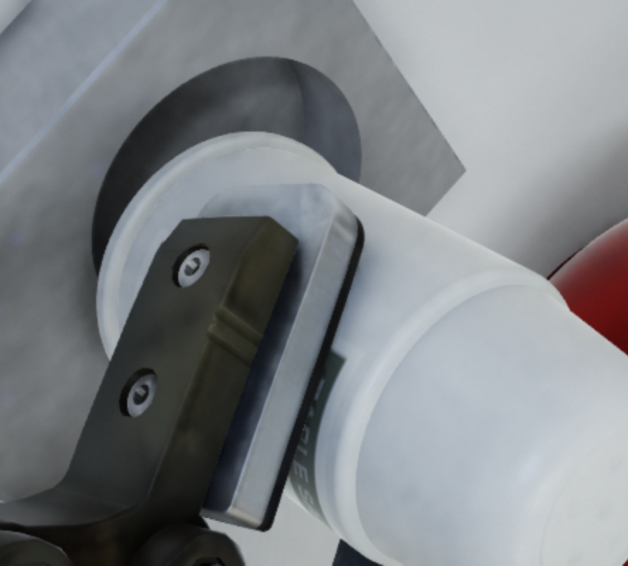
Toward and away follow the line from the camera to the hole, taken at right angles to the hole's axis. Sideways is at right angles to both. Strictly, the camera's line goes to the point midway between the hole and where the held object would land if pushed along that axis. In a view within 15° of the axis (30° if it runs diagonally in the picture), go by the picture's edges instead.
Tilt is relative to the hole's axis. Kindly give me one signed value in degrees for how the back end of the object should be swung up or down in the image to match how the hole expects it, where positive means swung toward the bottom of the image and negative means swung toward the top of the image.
+7°

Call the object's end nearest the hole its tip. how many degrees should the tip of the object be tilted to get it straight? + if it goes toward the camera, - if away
+7°

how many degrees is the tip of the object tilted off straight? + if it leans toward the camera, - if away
-7°

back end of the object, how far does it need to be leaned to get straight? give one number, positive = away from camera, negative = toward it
+7°

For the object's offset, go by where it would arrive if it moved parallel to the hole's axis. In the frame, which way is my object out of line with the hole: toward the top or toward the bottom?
bottom

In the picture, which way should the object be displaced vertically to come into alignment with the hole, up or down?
Up

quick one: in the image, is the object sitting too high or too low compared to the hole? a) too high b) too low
b
